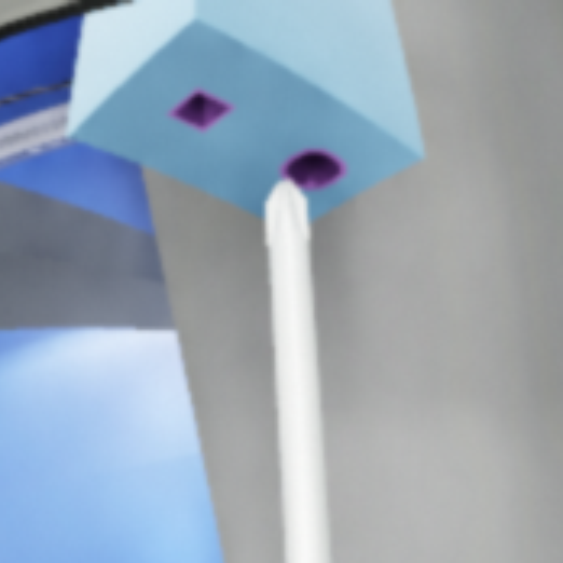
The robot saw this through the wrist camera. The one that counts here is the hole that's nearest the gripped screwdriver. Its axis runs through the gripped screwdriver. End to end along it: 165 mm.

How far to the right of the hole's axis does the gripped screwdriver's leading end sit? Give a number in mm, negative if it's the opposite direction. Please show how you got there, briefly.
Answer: Leading end at [285, 183], hole at [313, 169]
Gap along the axis ≈ 2.1 mm
Pushed straight in, it lands at [284, 173]
Its miss has a component of 29.2 px left
Scale that way ≈ 8.89 px/mm
Offset = 29.2 / 8.89 = 3.3 mm
=> -3.3
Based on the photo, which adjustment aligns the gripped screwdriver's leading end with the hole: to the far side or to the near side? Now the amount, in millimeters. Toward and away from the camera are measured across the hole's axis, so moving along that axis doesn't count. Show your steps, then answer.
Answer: Leading end at [285, 183], hole at [313, 169]
Gap along the axis ≈ 2.1 mm
Pushed straight in, it lands at [284, 173]
Its miss has a component of 1.4 px to the far side
Scale that way ≈ 5.38 px/mm
Offset = 1.4 / 5.38 = 0.3 mm
=> near side, 0.3 mm
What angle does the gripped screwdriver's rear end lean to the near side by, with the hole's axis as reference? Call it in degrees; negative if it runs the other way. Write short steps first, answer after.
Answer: Leading end at [285, 183]
30 mm back along its center line: [296, 374]
If it were straight, that would be at [299, 371]
The difference has a component of 2.5 px to the far side
At about 4.92 px/mm, that's 2.5 / 4.92 = 0.5 mm
Its rear end leans asin(0.5 / 30) = 1° that way, so its leading end points to the near side
=> -1
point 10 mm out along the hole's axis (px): [318, 222]
